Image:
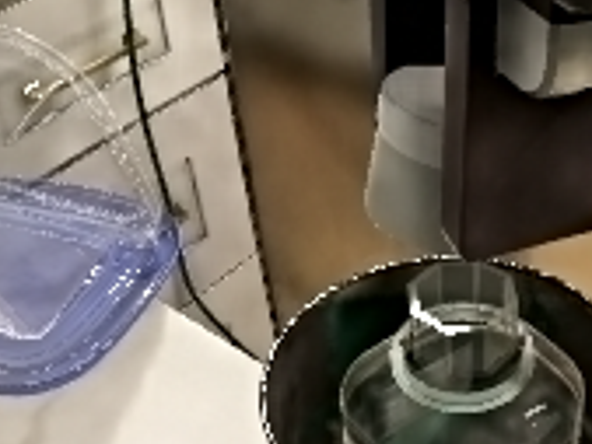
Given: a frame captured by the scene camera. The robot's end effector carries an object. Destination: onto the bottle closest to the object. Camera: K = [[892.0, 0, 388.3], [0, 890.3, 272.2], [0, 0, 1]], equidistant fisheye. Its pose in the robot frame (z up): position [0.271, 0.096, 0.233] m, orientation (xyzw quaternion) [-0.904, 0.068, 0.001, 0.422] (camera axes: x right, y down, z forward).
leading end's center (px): [442, 211]
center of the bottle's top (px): [462, 293]
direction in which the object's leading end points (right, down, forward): [-0.14, 0.80, 0.58]
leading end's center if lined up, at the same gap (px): [461, 208]
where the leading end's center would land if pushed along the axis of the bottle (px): [444, 297]

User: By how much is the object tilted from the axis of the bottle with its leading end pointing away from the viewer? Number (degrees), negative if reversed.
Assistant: -5

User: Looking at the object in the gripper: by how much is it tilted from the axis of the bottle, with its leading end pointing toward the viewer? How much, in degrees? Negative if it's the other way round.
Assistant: 5

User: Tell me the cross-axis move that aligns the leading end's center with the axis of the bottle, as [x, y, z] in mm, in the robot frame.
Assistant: [2.8, 0.3, 0.0]

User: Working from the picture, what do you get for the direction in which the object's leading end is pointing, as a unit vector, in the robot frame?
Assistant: [-0.21, -0.05, -0.98]

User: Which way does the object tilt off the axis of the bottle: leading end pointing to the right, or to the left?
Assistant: left

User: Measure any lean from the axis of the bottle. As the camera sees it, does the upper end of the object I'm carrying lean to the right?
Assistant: Yes
